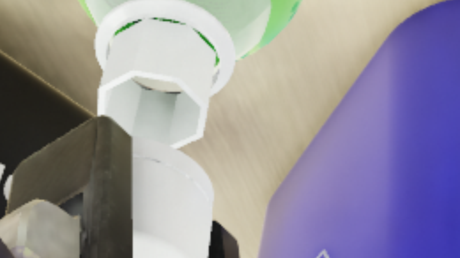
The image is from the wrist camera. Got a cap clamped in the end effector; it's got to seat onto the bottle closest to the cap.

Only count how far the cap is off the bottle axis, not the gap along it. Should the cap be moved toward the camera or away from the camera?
away from the camera
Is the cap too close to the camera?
Yes.
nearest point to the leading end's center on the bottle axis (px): (131, 205)
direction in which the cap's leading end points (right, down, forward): [0.10, -0.72, 0.69]
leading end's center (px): (134, 188)
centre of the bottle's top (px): (151, 112)
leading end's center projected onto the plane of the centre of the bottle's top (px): (155, 96)
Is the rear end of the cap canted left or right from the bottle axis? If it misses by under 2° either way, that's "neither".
neither
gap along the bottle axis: 24.9 mm
